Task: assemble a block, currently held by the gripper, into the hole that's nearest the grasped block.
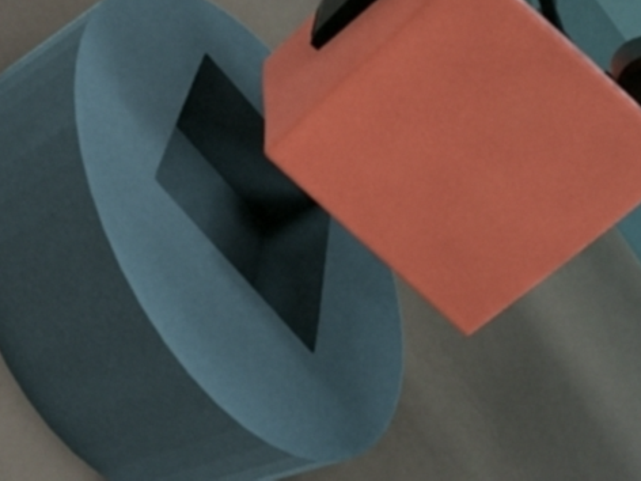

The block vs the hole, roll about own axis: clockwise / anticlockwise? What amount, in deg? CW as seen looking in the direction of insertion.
clockwise, 2.7 degrees

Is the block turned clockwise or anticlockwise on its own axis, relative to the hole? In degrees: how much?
clockwise, 2.7 degrees

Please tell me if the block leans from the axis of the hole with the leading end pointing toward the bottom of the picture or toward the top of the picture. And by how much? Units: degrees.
down, 14.1 degrees

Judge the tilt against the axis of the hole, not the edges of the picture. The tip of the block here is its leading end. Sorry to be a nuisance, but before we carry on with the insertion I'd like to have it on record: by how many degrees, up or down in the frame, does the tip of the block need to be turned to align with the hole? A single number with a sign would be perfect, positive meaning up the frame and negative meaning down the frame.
+14.1°

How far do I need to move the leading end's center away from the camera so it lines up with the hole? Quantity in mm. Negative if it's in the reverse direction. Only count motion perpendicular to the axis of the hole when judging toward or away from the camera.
4

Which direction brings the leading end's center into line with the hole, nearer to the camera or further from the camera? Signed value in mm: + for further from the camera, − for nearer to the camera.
4

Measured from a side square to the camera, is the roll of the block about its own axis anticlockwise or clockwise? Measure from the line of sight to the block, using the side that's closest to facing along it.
anticlockwise

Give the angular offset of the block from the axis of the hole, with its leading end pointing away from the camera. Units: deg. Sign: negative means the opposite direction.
-8.9

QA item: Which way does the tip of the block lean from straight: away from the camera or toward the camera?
The tip leans 8.9° toward the camera.

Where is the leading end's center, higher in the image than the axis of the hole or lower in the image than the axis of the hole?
lower

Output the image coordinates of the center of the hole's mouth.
[254, 189]

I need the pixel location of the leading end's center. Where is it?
[351, 182]

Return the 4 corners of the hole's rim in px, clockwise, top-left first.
[205, 51], [334, 198], [314, 355], [153, 178]

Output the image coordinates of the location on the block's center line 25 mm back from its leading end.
[426, 117]

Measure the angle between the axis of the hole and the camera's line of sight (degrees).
60.5 degrees

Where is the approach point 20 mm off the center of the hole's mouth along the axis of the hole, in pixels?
[314, 159]

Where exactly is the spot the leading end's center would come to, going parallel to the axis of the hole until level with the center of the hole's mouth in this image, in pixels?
[264, 223]

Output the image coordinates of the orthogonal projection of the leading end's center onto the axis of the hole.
[339, 147]

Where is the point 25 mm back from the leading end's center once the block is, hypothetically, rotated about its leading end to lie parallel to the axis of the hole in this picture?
[439, 140]
